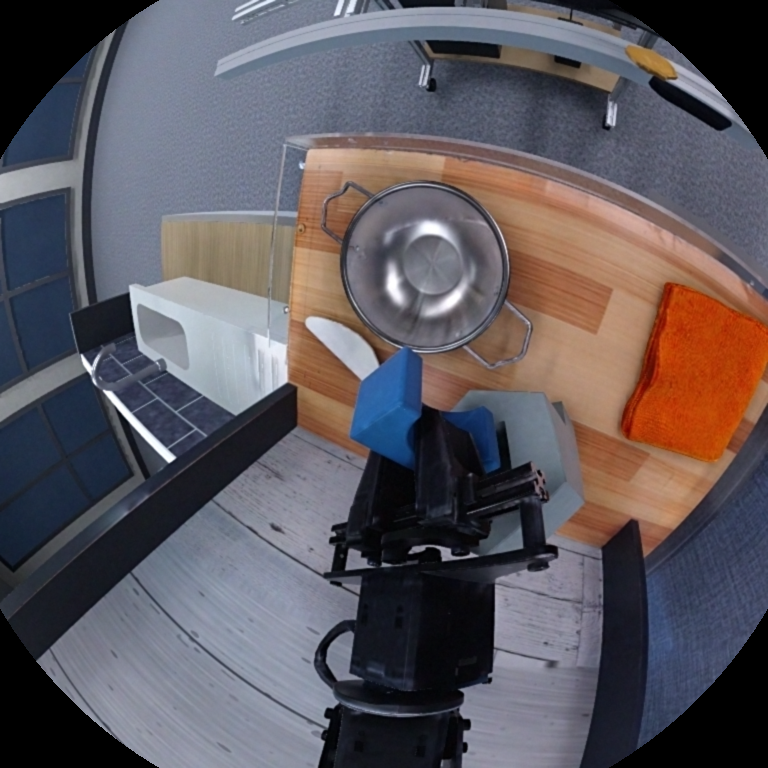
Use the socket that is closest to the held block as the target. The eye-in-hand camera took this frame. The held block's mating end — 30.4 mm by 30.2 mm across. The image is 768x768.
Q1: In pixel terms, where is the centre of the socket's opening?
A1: (477, 462)

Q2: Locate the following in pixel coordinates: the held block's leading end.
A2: (471, 451)

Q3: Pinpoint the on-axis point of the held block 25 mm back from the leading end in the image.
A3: (438, 429)

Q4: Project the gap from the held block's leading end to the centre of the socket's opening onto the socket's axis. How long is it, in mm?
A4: 5.4 mm

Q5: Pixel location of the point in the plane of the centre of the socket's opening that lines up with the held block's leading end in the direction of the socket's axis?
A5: (477, 455)

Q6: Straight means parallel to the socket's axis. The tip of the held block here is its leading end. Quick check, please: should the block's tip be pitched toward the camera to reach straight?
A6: No

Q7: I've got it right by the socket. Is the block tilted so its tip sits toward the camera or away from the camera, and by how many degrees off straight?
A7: Tip toward the camera, 5°

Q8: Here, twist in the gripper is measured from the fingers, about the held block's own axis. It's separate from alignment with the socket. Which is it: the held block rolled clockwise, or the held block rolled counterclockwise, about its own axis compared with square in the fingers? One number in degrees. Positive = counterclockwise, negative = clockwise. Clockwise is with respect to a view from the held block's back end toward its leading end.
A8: 1

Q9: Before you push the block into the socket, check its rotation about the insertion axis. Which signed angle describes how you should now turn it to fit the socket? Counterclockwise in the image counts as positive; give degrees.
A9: -2°

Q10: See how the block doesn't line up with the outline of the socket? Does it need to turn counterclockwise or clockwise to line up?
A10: clockwise

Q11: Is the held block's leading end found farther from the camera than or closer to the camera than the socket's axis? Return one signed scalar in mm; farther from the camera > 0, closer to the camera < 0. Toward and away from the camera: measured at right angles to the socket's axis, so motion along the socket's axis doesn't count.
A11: 2.8

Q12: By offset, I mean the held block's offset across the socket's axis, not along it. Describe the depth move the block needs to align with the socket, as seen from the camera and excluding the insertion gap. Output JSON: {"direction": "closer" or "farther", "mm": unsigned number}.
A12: {"direction": "closer", "mm": 2.8}
